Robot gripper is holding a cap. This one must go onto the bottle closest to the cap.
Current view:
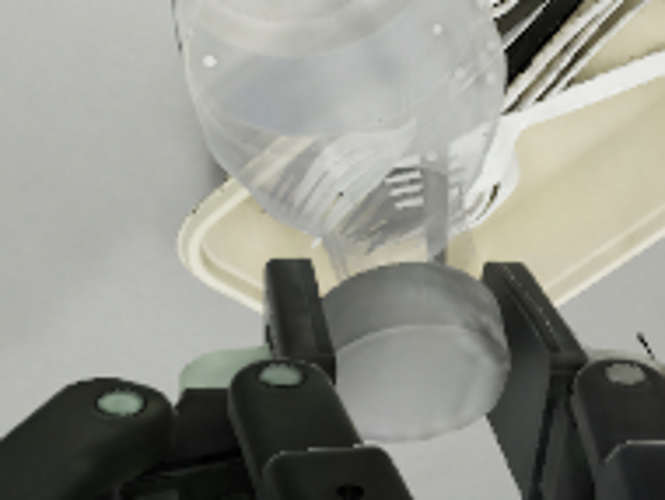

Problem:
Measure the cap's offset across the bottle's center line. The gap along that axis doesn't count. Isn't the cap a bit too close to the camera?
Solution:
Yes

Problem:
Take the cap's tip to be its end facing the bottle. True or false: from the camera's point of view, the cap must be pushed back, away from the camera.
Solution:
True

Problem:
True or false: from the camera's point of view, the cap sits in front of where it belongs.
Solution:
True

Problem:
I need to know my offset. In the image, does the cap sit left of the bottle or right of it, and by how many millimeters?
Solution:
Left of it, 3.2 mm

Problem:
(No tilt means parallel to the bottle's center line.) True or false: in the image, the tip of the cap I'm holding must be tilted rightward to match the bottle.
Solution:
False

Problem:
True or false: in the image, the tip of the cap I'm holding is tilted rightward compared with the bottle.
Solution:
True
